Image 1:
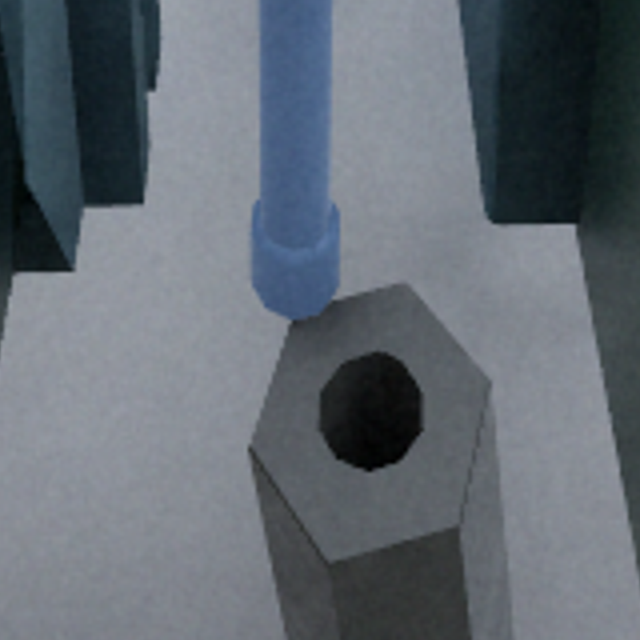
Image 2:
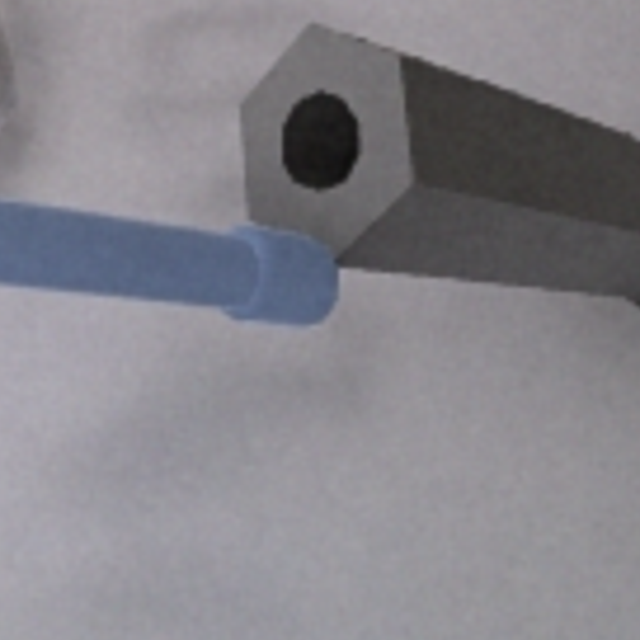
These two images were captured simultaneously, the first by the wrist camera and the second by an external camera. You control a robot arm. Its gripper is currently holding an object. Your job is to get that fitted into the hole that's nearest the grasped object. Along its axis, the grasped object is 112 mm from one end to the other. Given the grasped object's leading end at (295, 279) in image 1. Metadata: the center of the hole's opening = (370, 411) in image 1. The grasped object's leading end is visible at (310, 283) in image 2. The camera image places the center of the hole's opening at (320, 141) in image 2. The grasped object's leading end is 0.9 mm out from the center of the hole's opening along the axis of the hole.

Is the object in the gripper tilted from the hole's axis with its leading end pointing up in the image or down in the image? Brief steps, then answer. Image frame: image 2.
Leading end at (310, 283)
20 mm back along its center line: (97, 249)
If it were straight, that would be at (110, 266)
The difference has a component of 14.2 px up in the image
At about 15.52 px/mm, that's 14.2 / 15.52 = 0.9 mm
Its rear end leans asin(0.9 / 20) = 3° that way, so its leading end points down in the image
So: Down
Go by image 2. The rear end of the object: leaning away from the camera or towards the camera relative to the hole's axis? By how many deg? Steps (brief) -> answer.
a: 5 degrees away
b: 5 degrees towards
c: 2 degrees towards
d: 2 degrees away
Leading end at (310, 283)
20 mm back along its center line: (97, 249)
If it were straight, that would be at (110, 266)
The difference has a component of 16.8 px away from the camera
At about 10.0 px/mm, that's 16.8 / 10.0 = 1.7 mm
Its rear end leans asin(1.7 / 20) = 5° that way, so its leading end points towards the camera
So: a
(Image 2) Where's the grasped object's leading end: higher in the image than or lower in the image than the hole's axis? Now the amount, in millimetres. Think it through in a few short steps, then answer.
Leading end at (310, 283), hole at (320, 141)
Gap along the axis ≈ 0.9 mm
Pushed straight in, it lands at (317, 283)
Its miss has a component of 141.6 px down in the image
Scale that way ≈ 13.23 px/mm
Offset = 141.6 / 13.23 = 10.7 mm
So: Lower, 10.7 mm
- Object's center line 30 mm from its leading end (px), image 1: (290, 26)
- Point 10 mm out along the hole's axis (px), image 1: (358, 330)
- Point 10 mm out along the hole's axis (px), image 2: (231, 122)
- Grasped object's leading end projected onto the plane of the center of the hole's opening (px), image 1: (296, 286)
